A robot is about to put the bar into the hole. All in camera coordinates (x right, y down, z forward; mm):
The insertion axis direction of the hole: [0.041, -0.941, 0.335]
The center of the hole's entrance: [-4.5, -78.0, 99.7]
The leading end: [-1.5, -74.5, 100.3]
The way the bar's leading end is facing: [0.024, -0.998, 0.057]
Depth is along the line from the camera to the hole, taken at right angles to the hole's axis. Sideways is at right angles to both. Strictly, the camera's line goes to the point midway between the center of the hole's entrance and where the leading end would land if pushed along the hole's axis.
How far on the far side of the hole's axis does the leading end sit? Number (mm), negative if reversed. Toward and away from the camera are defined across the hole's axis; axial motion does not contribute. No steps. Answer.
+1.3
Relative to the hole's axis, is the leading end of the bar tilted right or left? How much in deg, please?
Left, 2.6°
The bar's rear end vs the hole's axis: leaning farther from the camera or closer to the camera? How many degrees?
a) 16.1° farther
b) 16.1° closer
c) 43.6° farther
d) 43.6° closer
a
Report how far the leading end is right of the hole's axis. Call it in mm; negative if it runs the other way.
+3.3
